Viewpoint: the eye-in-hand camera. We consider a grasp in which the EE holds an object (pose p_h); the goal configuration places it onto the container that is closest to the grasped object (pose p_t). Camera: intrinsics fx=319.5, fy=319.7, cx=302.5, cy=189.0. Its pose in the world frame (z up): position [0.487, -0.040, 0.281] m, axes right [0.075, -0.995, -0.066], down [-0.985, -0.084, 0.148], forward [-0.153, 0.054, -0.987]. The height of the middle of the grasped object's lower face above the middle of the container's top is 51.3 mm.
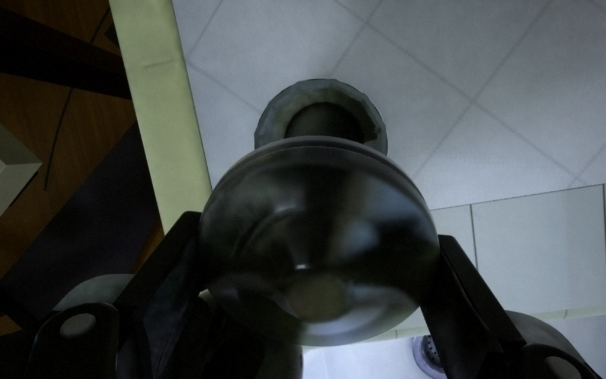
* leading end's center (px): (315, 240)
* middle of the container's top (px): (320, 147)
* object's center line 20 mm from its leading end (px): (314, 288)
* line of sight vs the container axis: 1.3°
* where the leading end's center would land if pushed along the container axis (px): (318, 206)
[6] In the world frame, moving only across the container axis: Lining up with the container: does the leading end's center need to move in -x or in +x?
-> +x
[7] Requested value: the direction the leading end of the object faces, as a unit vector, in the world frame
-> [0.34, 0.03, -0.94]
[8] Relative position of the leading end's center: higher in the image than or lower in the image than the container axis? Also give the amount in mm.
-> lower, 27.6 mm
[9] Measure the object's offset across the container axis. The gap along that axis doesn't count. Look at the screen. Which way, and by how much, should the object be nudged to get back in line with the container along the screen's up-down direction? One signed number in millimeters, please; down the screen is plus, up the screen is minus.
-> -27.6 mm
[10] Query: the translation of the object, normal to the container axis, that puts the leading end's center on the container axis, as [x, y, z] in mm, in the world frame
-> [27.5, 1.6, 0.0]
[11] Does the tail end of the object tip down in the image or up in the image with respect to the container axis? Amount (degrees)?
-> down, 19.7°
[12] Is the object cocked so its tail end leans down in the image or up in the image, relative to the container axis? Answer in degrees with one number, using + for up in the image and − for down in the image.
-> -19.7
